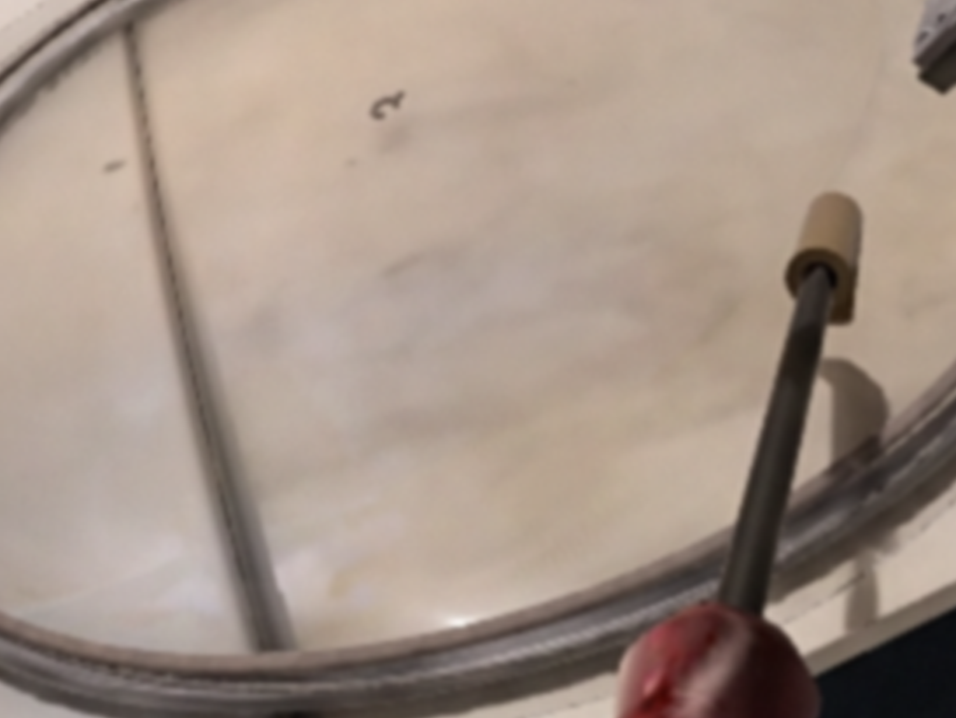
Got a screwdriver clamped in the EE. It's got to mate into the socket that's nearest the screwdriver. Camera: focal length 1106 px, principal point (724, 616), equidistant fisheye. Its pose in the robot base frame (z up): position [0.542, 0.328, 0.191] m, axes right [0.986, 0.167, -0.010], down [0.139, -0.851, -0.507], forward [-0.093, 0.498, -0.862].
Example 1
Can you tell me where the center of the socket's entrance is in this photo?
(818, 279)
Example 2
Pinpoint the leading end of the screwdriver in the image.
(821, 271)
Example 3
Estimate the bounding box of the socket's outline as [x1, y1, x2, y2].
[799, 261, 837, 297]
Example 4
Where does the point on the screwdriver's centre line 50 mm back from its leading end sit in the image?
(782, 431)
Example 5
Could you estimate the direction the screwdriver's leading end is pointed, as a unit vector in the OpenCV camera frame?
[0.18, -0.70, 0.69]
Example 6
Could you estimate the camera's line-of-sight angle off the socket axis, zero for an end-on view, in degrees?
19.5 degrees
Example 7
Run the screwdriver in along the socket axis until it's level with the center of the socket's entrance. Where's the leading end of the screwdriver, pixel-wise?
(821, 269)
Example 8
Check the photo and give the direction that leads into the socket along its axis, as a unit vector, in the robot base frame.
[0.00, 0.92, -0.38]
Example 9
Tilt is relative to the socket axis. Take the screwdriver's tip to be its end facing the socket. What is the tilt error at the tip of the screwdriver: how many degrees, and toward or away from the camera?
8.4° toward the camera
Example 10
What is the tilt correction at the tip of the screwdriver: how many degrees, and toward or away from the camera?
8.4° away from the camera
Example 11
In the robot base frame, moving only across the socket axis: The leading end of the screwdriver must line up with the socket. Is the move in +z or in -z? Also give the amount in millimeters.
-z, 1.8 mm
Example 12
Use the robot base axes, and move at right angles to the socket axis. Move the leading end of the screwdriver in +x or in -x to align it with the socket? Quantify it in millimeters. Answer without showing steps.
-x, 0.4 mm
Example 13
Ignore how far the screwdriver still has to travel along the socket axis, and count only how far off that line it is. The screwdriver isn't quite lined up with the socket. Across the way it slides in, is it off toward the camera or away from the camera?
toward
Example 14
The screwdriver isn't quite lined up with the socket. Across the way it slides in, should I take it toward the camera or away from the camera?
away
